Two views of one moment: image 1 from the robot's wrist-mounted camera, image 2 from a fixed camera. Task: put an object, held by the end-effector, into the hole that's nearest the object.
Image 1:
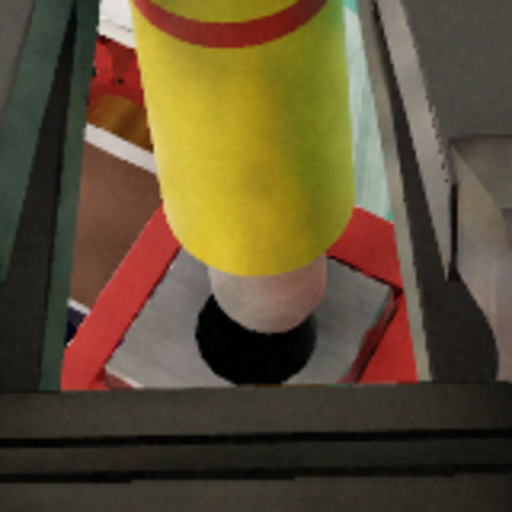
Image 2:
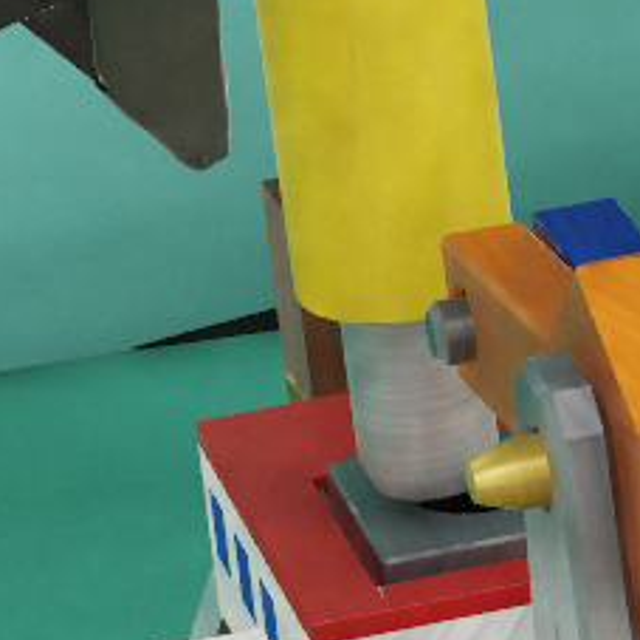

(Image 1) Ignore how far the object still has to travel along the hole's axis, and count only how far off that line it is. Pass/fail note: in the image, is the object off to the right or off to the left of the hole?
Off to the right
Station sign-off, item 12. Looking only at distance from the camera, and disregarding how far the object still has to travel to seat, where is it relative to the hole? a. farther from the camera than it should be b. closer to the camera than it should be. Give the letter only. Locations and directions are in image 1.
a
